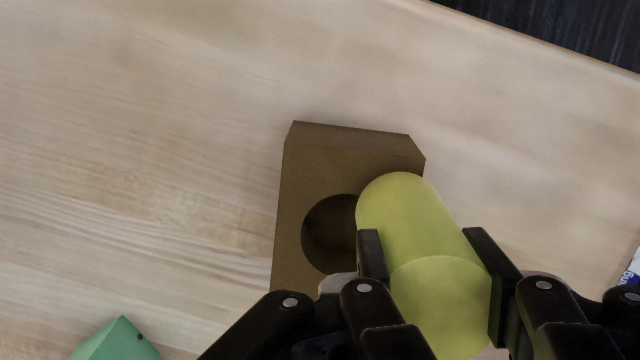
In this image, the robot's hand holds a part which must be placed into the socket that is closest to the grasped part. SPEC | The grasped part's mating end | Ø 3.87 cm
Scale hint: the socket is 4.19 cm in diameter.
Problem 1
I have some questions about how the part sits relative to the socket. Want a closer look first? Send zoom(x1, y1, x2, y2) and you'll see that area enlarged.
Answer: zoom(240, 0, 580, 340)
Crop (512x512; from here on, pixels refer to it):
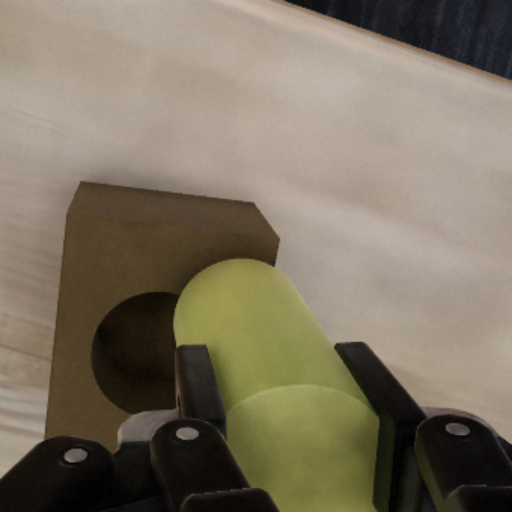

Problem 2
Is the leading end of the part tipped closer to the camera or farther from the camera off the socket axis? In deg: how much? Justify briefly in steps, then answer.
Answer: Leading end at (237,321)
50 mm back along its center line: (268,406)
If it were straight, that would be at (266,403)
The difference has a component of 3.5 px farther from the camera
At about 3.99 px/mm, that's 3.5 / 3.99 = 0.9 mm
Its rear end leans asin(0.9 / 50) = 1° that way, so its leading end points closer to the camera
Final answer: closer, 1 degree

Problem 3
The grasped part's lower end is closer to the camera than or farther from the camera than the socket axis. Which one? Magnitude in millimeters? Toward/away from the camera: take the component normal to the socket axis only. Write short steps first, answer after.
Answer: Leading end at (237,321), socket at (159,357)
Gap along the axis ≈ 3.3 mm
Pushed straight in, it lands at (236,317)
Its miss has a component of 25.5 px closer to the camera
Scale that way ≈ 3.11 px/mm
Offset = 25.5 / 3.11 = 8.2 mm
Final answer: closer, 8.2 mm
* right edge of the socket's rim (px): (228,345)
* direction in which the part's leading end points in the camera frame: [0.02, -0.31, 0.95]
